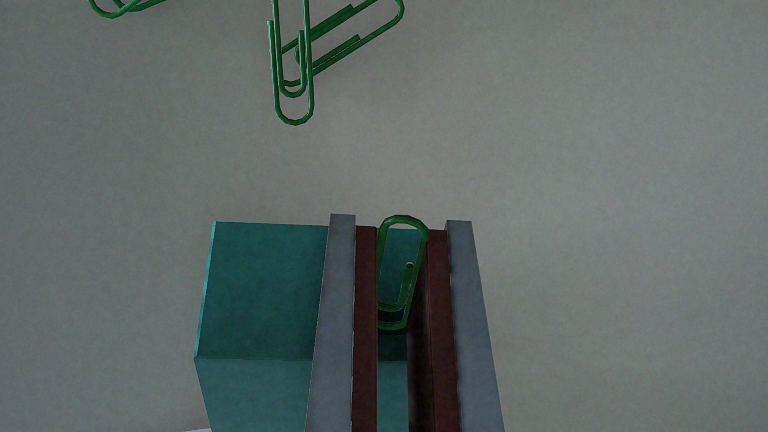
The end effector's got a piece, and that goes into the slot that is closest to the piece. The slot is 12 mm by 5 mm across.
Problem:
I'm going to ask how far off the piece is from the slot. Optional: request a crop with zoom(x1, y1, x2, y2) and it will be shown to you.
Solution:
zoom(290, 200, 470, 380)
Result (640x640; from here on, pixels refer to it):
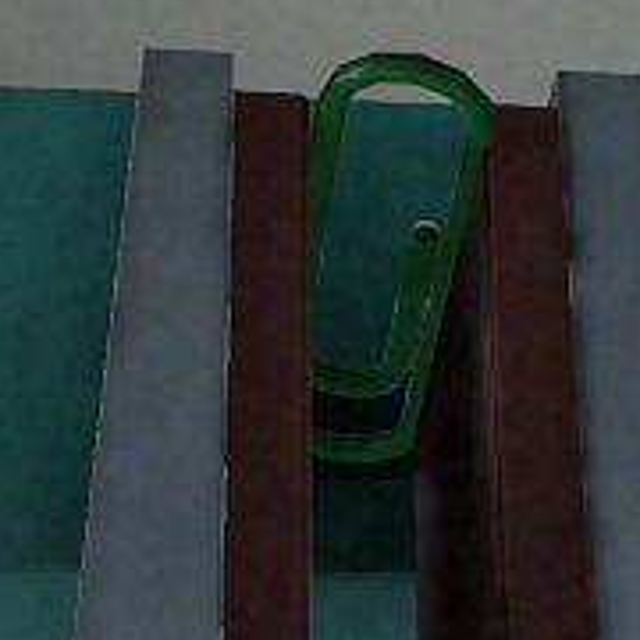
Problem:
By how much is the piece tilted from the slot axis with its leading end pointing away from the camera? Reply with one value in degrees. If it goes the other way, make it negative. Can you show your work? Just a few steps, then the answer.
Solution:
Leading end at [329, 453]
30 mm back along its center line: [403, 57]
If it were straight, that would be at [395, 71]
The difference has a component of 15.3 px further from the camera
At about 21.33 px/mm, that's 15.3 / 21.33 = 0.7 mm
Its rear end leans asin(0.7 / 30) = 1° that way, so its leading end points nearer to the camera
Answer: -1
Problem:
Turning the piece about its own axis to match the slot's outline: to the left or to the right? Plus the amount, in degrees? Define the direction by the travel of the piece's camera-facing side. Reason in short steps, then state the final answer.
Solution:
Across its leading end, its midline runs from [265, 439] to [392, 466]
Matched to the slot, that would run from [264, 450] to [393, 455]
So it's rolled about 12° to the left
Answer: Right, 12°
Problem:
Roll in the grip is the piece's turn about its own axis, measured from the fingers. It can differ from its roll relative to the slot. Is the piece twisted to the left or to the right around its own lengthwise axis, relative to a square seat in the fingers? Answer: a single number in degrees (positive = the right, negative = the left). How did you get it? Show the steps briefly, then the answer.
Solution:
Across its leading end, its midline runs from [265, 439] to [392, 466]
Square in the fingers, that would run from [264, 450] to [393, 455]
So it's rolled about 11° to the left
Answer: -11
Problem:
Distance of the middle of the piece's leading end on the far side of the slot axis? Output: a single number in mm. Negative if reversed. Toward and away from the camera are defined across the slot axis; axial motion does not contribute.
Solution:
-1.7
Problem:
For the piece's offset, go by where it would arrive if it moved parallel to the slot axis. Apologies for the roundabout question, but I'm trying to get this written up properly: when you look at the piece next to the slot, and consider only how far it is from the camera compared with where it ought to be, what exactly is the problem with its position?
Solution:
It's too close to the camera
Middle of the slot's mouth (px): [325, 431]
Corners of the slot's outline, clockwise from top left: [198, 380], [450, 388], [454, 483], [196, 475]
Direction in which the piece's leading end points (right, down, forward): [-0.10, 0.61, 0.79]
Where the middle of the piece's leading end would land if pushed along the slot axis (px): [327, 464]
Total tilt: 1°
